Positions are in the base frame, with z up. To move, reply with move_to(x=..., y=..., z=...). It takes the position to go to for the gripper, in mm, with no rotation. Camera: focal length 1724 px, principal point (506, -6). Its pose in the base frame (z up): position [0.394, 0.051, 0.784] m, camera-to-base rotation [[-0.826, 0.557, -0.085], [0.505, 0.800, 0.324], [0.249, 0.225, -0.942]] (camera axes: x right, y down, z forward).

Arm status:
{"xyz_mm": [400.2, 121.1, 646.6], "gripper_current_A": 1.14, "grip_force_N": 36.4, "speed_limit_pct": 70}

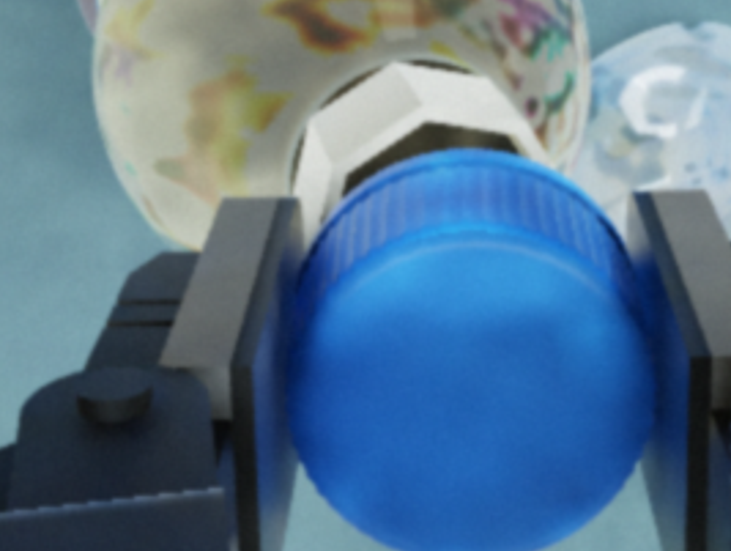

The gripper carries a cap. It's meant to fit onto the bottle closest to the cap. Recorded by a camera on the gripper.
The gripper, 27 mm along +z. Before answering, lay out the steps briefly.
Now at [400.2, 121.1, 646.6]
Move by [0.0, 0.0, 27.0]
x: 400.2 + 0.0 = 400.2
y: 121.1 + 0.0 = 121.1
z: 646.6 + 27.0 = 673.6
=> move_to(x=400.2, y=121.1, z=673.6)
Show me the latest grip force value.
36.4 N
